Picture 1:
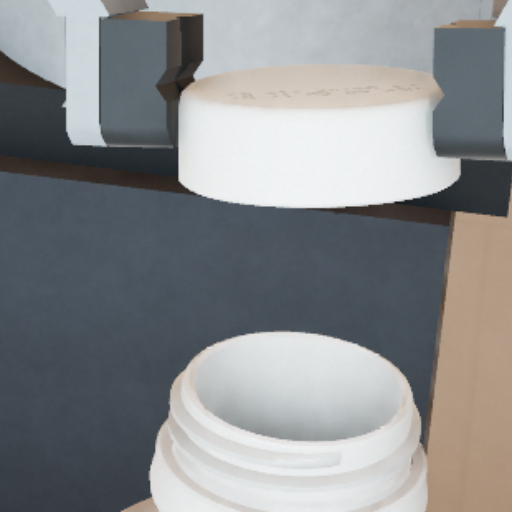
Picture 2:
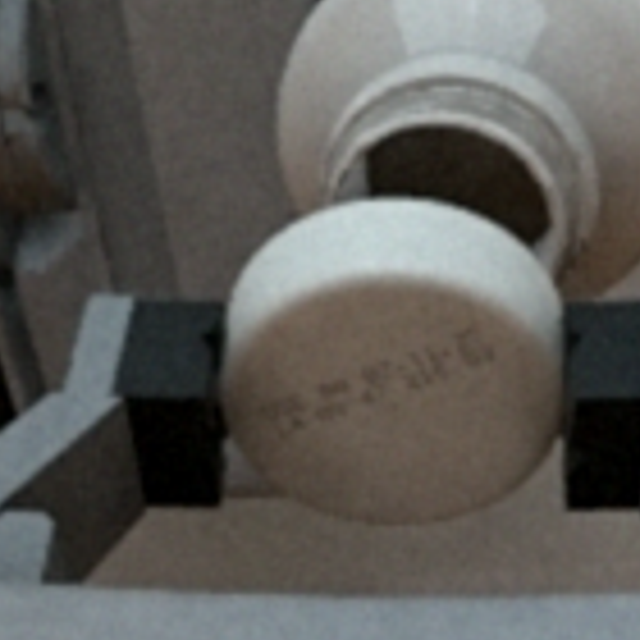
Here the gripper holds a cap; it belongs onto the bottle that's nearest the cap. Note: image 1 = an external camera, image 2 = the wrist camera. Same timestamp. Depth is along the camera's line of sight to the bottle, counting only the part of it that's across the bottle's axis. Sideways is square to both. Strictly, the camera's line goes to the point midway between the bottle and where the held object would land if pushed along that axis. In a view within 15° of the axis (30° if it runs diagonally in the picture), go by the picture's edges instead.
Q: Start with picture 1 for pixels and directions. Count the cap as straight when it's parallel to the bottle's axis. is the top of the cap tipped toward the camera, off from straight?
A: no
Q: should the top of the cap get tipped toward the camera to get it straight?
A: yes
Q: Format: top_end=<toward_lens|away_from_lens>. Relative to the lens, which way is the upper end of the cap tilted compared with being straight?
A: top_end=away_from_lens
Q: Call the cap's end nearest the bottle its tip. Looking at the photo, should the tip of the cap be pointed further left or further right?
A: It should be pointed further left.
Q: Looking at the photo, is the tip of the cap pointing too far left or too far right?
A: It's pointing too far right.
